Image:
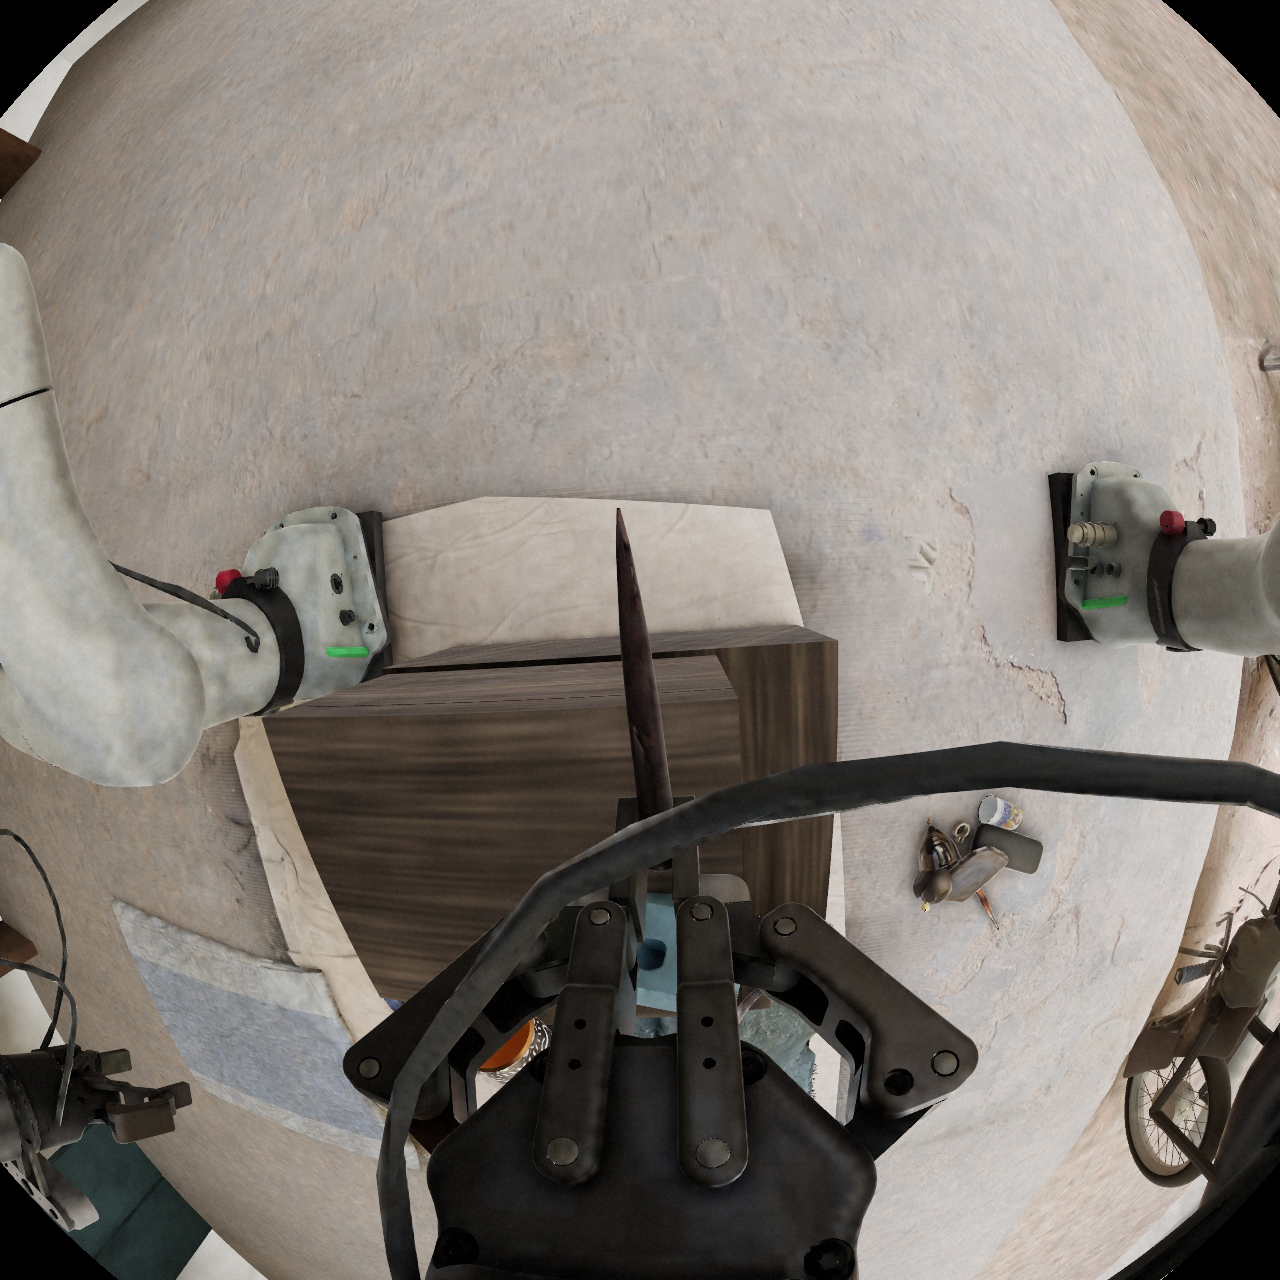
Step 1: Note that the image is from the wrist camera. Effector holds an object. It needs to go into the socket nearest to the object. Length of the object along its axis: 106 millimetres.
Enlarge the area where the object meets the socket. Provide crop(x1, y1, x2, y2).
crop(450, 690, 800, 1040)
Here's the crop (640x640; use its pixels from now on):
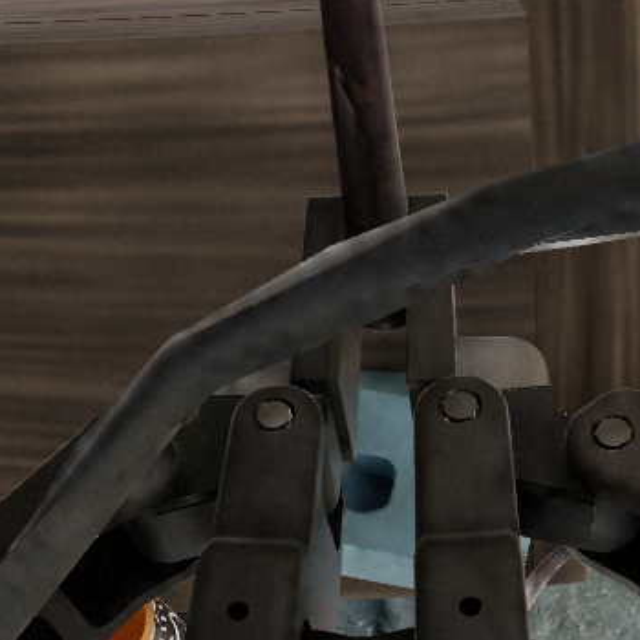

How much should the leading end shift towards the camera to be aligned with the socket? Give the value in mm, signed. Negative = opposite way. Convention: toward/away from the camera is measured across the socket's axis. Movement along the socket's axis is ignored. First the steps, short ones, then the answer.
Leading end at (388, 308), socket at (364, 481)
Gap along the axis ≈ 78.2 mm
Pushed straight in, it lands at (409, 483)
Its miss has a component of 8.3 px nearer to the camera
Scale that way ≈ 3.87 px/mm
Offset = 8.3 / 3.87 = 2.1 mm
=> -2.1

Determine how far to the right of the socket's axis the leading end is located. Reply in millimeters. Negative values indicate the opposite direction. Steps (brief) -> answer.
Leading end at (388, 308), socket at (364, 481)
Gap along the axis ≈ 78.2 mm
Pushed straight in, it lands at (409, 483)
Its miss has a component of 44.6 px to the right
Scale that way ≈ 4.41 px/mm
Offset = 44.6 / 4.41 = 10.1 mm
=> +10.1

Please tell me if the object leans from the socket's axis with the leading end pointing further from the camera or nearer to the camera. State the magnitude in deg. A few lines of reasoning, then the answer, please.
If it were straight, the object would be seen about 32° from end-on
It's seen about 42° from end-on
Its rear end leans 42 - 32 = 10° further from the camera, so its leading end points nearer to the camera
=> 10° nearer

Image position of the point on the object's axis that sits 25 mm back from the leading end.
(375, 201)

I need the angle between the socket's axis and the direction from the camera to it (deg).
23

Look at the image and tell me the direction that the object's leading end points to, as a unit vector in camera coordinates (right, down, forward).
[0.11, 0.89, 0.44]

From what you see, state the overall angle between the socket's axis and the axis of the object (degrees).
9
